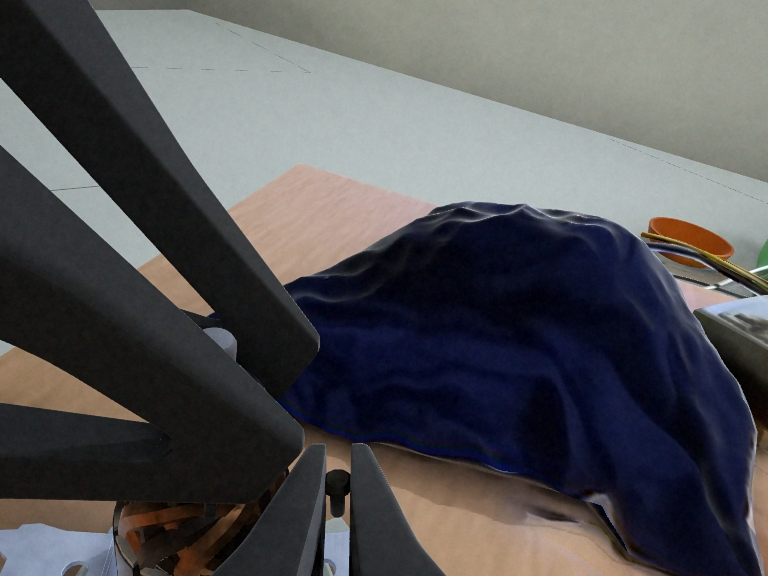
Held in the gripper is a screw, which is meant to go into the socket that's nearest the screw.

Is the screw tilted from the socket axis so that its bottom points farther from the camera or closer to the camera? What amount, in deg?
farther, 1.5 deg
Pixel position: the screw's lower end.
[337, 512]
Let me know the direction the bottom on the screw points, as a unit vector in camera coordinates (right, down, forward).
[-0.04, 0.84, 0.54]
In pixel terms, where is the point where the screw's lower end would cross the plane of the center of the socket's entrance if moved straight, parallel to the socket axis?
[327, 557]
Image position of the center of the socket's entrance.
[324, 568]
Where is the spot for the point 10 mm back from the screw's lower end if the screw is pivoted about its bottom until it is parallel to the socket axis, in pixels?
[345, 478]
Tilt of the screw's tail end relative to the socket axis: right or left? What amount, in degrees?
left, 8.2 deg
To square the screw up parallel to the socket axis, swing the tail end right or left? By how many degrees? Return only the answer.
right, 8.2 deg
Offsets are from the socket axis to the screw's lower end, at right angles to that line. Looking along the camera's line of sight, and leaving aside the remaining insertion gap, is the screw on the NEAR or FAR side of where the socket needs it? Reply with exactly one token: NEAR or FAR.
FAR
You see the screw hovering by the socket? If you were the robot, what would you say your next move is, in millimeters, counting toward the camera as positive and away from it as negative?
+2.4 mm
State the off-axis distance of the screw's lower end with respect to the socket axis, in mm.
2.4 mm
